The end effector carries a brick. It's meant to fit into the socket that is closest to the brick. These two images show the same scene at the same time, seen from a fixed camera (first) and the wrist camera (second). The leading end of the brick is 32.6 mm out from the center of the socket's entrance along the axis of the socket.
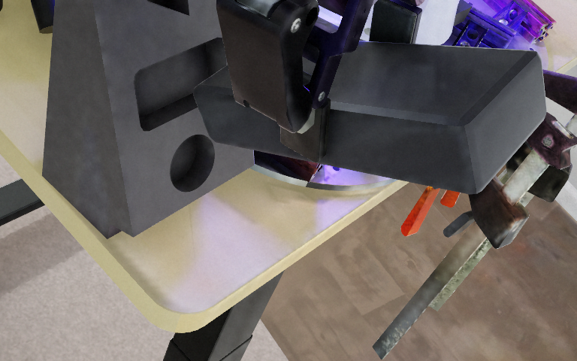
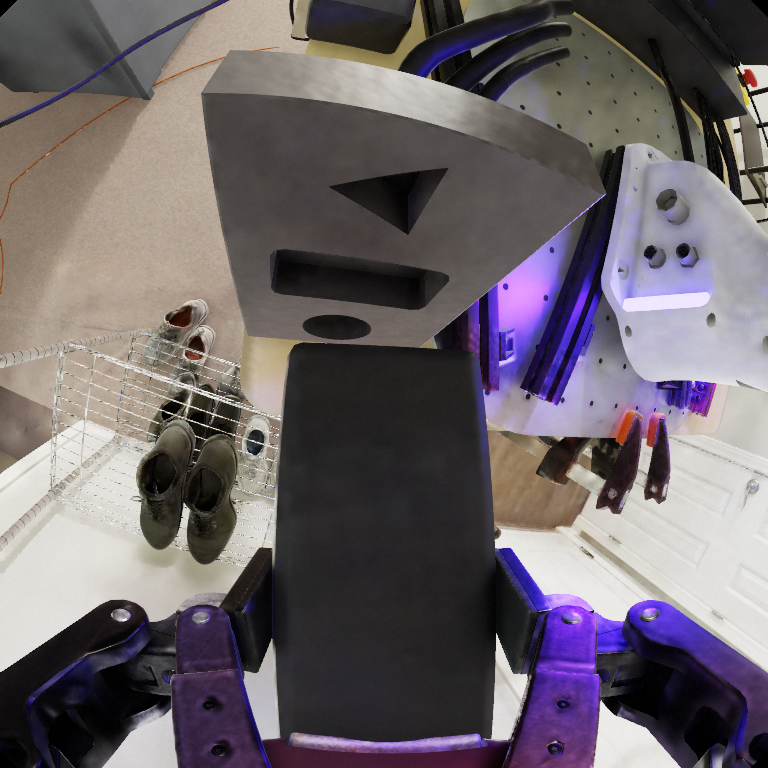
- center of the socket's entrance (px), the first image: (184, 83)
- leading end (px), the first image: (239, 87)
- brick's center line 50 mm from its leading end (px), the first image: (307, 95)
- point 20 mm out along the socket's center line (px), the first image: (209, 92)
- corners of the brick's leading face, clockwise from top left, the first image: (189, 89), (267, 35), (283, 84), (208, 141)
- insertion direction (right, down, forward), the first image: [-0.76, -0.33, 0.56]
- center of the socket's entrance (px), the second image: (356, 282)
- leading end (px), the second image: (382, 363)
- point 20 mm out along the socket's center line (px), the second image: (353, 329)
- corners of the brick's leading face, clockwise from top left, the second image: (292, 337), (477, 347), (453, 383), (300, 377)
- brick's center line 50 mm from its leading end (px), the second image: (382, 504)
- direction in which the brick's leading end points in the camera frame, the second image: [0.00, -0.92, 0.40]
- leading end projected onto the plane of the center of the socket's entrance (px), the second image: (384, 283)
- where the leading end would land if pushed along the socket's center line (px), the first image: (197, 72)

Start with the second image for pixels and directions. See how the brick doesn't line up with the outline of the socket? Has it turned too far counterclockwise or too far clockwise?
counterclockwise

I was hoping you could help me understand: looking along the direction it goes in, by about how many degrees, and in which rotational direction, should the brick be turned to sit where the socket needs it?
9.1° clockwise

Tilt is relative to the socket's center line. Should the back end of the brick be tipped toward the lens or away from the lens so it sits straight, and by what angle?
Away from the lens, 10.9°

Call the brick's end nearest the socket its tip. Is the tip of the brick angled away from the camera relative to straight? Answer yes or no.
yes

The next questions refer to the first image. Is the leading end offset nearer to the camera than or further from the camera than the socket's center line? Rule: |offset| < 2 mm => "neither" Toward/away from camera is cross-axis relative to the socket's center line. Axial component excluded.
further

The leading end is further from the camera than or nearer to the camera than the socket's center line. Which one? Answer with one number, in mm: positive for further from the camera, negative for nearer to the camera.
+7
